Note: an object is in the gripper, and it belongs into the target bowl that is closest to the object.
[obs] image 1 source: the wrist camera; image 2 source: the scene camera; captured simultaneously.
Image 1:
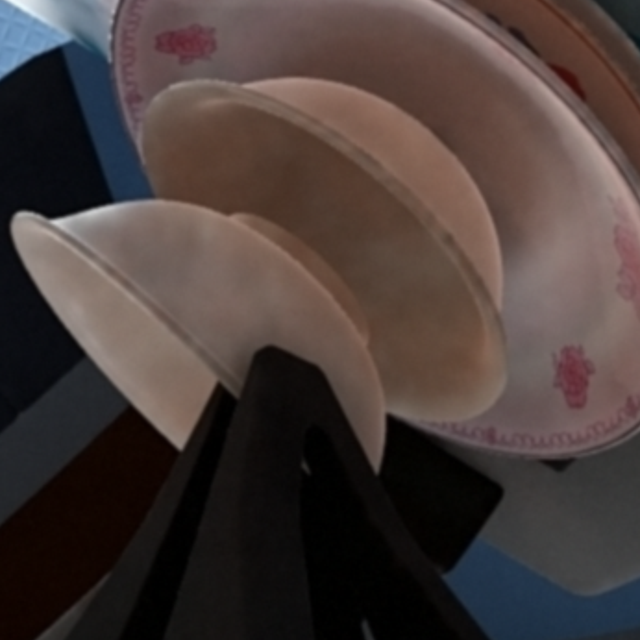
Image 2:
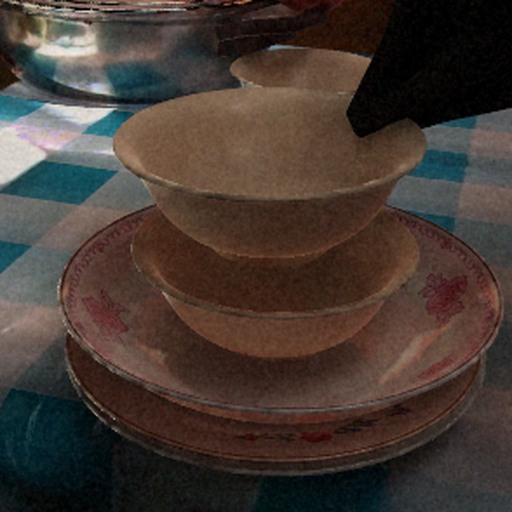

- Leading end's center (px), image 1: (293, 285)
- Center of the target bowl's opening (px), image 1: (304, 272)
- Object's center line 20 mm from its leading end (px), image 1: (240, 339)
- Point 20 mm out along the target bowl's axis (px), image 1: (252, 328)
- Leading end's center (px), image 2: (271, 238)
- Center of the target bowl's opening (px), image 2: (277, 240)
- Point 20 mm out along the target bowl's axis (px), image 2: (278, 195)
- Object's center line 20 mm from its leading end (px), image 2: (271, 192)
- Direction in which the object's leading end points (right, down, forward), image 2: [-0.01, 0.84, 0.54]
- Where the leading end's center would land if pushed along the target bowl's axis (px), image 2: (271, 244)
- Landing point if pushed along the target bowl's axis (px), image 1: (300, 278)
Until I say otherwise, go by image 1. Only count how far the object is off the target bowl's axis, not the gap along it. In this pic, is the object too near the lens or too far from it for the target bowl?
Too far
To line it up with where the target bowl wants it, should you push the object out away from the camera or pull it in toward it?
Pull in
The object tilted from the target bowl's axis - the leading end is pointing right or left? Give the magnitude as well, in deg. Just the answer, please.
1° right
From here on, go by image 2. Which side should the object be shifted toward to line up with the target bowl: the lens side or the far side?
the far side
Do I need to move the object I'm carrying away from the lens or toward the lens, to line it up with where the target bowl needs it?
I need to move it away from the lens.
